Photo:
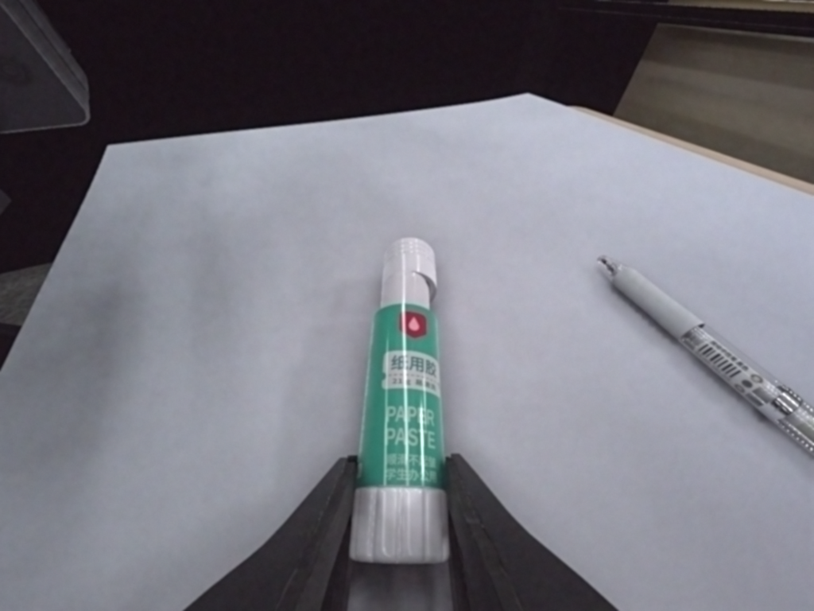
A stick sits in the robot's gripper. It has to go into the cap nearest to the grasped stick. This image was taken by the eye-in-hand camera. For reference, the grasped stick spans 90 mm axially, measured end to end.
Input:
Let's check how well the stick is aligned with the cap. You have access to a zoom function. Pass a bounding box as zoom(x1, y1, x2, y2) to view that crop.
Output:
zoom(240, 230, 490, 480)
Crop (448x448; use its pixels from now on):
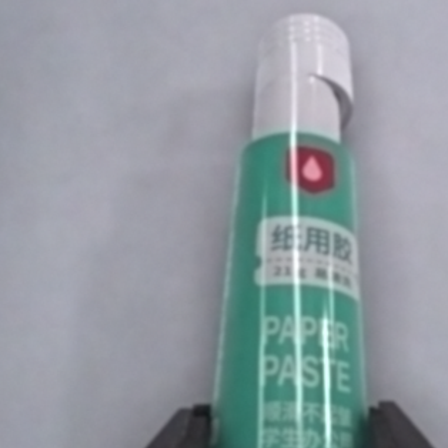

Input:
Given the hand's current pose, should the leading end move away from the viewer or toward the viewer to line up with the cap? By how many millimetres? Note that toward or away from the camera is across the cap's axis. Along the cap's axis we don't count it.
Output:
away, 9.0 mm

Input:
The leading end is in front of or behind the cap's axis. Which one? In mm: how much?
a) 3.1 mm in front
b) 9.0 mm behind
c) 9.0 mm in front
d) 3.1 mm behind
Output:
c

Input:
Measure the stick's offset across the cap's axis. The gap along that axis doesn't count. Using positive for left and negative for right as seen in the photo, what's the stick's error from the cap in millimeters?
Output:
+1.7 mm

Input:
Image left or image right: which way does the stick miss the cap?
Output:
Image left

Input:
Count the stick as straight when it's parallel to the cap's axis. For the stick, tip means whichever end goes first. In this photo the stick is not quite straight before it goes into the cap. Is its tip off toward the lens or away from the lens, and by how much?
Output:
Toward the lens, 6°

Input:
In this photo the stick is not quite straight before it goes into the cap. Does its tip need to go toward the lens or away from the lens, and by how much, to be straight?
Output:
Away from the lens, 6°

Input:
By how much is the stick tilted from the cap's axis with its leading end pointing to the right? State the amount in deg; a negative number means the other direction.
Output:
0

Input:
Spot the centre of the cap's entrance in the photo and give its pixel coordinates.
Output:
(303, 111)

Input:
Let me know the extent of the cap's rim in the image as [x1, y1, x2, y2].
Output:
[262, 80, 344, 139]

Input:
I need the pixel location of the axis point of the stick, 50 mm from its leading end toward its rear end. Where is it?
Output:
(292, 307)

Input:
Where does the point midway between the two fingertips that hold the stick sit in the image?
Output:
(288, 437)

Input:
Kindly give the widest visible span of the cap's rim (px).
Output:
82 px

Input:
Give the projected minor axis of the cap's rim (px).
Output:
59 px

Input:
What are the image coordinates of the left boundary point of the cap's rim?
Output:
(262, 111)

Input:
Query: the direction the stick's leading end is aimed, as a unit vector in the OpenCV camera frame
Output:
[0.02, -0.80, 0.60]

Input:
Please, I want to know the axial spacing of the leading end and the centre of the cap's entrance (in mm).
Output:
4.9 mm

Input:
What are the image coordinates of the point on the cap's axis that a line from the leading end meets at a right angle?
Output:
(303, 125)

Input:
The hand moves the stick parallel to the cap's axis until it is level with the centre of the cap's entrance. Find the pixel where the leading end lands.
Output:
(297, 84)

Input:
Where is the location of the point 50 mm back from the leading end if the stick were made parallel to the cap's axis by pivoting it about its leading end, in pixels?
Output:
(293, 294)
